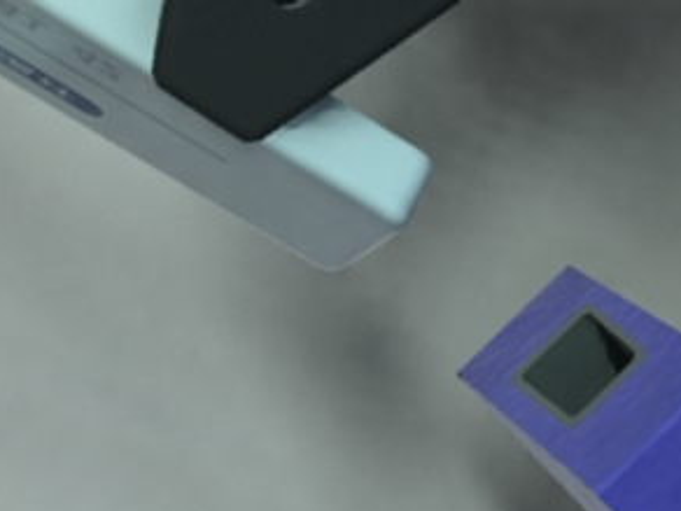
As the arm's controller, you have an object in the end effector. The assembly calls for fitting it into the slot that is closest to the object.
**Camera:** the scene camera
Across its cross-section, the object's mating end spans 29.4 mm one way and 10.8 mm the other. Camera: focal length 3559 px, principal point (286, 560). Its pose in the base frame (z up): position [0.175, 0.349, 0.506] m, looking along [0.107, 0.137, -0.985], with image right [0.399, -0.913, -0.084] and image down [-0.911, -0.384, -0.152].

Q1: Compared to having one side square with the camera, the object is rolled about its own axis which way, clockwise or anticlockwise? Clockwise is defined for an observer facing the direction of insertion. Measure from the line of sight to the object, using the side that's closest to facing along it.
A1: Anticlockwise
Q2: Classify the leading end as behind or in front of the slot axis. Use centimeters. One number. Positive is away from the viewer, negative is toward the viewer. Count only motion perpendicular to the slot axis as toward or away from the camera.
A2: 0.0
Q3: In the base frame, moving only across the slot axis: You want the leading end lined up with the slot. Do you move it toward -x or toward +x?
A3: +x
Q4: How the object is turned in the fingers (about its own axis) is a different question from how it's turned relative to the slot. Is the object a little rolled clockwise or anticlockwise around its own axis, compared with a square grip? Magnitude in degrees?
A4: Anticlockwise, 20.2 deg
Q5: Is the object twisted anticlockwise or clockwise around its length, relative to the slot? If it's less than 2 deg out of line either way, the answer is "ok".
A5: Anticlockwise
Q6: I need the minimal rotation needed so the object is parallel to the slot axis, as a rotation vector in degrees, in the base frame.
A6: [4, 5, -13]
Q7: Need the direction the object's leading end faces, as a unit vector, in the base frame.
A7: [-0.08, -0.92, -0.37]
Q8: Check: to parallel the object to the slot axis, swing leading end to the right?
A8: No
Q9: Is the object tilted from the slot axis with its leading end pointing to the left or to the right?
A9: Right
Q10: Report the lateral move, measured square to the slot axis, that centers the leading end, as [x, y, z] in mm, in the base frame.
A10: [4.3, -1.9, 0.6]
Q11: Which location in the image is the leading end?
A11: (391, 220)
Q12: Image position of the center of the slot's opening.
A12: (580, 363)
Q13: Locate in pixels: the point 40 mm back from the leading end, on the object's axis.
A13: (102, 44)
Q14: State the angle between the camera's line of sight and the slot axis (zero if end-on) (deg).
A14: 74.2 deg
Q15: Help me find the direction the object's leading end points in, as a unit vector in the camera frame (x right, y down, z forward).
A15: [0.84, 0.49, 0.23]
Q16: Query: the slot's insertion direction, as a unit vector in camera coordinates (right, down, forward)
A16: [0.68, 0.69, 0.25]
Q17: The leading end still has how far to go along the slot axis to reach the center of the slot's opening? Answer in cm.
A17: 2.9 cm
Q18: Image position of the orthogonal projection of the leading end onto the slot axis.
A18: (420, 192)
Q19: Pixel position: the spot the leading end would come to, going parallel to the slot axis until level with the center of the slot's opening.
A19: (551, 390)
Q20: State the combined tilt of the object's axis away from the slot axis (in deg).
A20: 14.8 deg
